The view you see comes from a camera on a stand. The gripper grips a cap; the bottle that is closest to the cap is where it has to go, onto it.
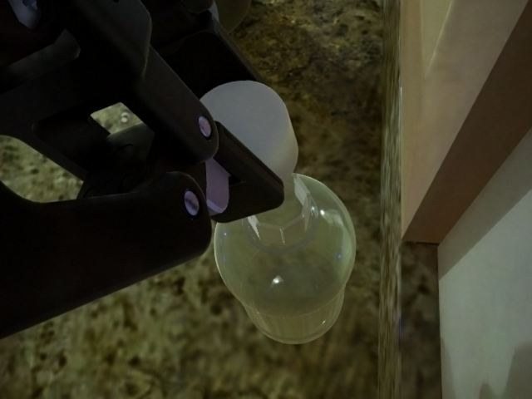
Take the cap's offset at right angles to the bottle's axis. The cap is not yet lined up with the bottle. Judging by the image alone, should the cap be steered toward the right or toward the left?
Toward the right
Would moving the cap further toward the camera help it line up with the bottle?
Yes
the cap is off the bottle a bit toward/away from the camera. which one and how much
away, 4.8 mm
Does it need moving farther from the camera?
No.
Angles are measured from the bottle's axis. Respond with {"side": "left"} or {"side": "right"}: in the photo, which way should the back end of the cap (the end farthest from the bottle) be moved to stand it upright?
{"side": "right"}
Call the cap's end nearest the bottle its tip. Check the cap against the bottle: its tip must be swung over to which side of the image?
Left
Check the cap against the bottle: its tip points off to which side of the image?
Right
